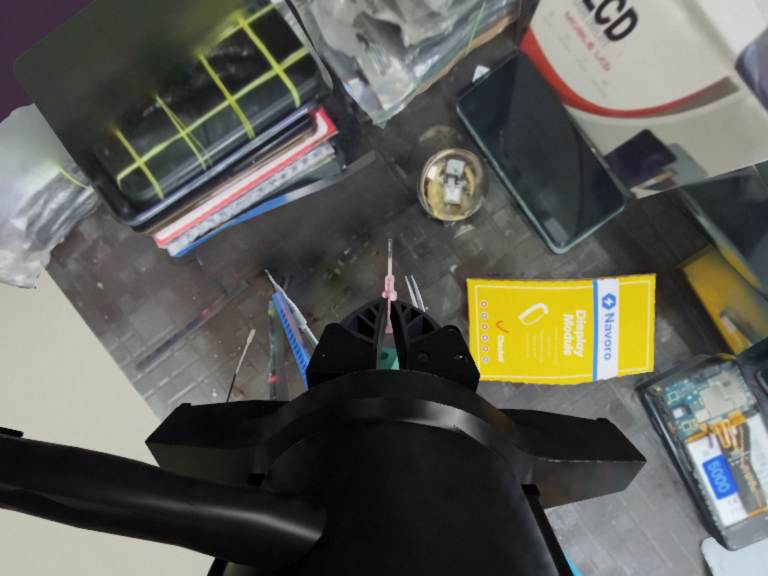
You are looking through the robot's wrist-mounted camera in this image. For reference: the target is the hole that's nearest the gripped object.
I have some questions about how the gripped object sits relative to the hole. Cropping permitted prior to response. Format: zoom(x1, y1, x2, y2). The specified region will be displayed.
zoom(320, 260, 450, 390)
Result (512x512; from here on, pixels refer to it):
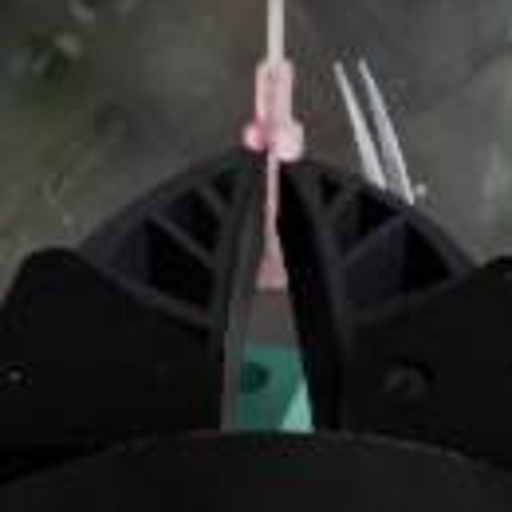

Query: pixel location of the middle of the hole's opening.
(242, 376)

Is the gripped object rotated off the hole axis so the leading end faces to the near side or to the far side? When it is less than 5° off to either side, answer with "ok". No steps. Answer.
ok

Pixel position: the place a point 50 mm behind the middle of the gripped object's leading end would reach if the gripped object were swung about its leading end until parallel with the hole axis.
(268, 10)

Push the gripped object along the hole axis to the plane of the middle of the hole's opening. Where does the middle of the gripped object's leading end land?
(271, 386)

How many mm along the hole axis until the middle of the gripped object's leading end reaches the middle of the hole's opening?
24.7 mm

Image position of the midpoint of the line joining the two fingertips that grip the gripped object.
(273, 170)

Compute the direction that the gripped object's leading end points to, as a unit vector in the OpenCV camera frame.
[-0.01, 0.94, 0.33]

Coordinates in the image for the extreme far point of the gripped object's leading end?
(270, 261)

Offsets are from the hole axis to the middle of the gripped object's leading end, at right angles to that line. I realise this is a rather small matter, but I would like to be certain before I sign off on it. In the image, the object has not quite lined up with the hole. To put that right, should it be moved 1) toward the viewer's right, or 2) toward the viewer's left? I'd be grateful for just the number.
2

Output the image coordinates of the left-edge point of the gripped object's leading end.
(244, 273)

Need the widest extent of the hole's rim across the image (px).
55 px

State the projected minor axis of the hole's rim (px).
33 px

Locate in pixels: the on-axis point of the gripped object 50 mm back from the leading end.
(276, 11)

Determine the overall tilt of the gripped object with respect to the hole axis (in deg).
1°
